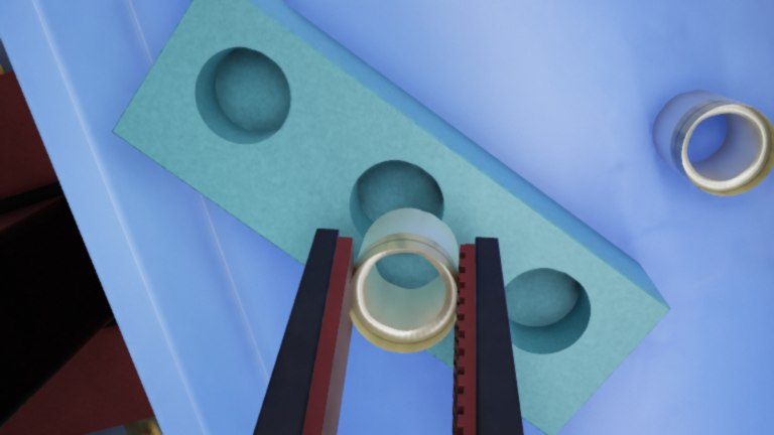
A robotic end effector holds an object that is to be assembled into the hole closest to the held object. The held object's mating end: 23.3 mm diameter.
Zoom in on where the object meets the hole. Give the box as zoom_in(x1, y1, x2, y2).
zoom_in(270, 70, 560, 360)
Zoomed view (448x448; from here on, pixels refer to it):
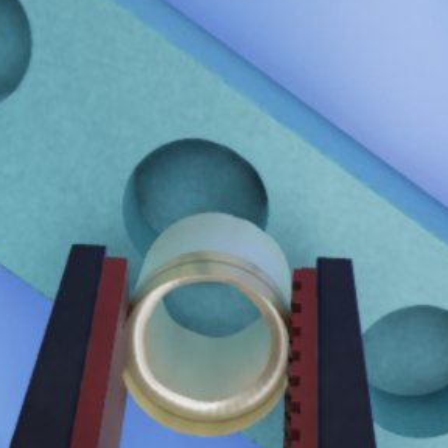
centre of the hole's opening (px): (195, 210)
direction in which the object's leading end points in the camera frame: [0.07, -0.28, 0.96]
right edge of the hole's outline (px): (267, 224)
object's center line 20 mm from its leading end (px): (209, 330)
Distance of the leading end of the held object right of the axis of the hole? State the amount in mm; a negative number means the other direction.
5.5
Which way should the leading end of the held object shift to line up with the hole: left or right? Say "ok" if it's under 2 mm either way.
left
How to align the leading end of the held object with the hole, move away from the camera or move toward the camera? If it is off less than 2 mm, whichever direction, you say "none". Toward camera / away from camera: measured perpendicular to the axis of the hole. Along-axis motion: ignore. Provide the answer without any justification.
toward
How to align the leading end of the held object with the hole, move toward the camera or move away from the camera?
toward
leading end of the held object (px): (215, 283)
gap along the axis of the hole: 11.4 mm
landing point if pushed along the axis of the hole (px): (219, 261)
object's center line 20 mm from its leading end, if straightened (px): (208, 328)
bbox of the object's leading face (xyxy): [141, 211, 290, 353]
